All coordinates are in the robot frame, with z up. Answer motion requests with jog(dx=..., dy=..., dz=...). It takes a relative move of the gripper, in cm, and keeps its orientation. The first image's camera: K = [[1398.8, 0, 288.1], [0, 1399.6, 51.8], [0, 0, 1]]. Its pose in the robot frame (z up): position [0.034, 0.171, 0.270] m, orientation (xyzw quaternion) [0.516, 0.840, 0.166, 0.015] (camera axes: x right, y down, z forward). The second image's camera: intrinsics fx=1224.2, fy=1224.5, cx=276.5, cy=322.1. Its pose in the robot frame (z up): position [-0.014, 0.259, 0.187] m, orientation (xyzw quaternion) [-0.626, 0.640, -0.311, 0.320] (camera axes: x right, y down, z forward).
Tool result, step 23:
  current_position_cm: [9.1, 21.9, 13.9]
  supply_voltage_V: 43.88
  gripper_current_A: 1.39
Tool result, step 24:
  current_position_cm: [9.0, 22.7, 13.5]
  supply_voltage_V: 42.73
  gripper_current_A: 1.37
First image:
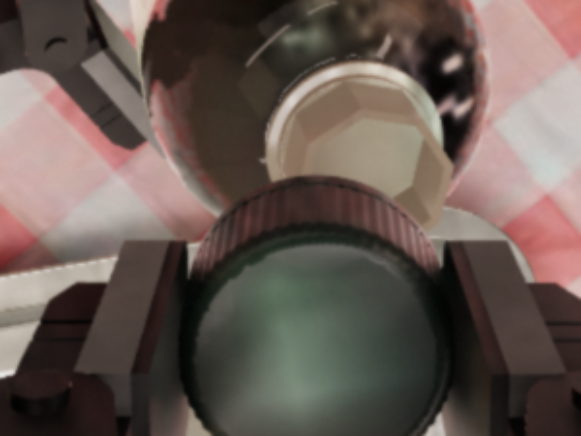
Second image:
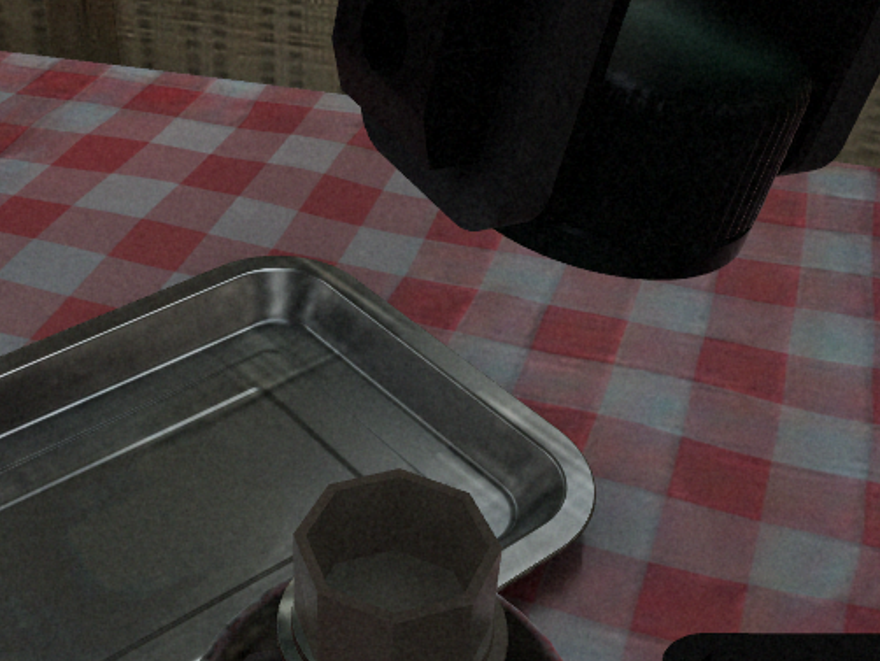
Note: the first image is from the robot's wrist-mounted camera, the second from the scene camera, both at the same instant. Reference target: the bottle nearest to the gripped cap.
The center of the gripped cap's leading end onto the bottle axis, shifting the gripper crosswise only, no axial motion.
jog(dx=-0.3, dy=1.7, dz=0.0)
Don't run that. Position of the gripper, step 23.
[9.1, 21.9, 13.9]
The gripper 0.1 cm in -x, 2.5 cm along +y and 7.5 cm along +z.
jog(dx=-0.1, dy=2.5, dz=7.5)
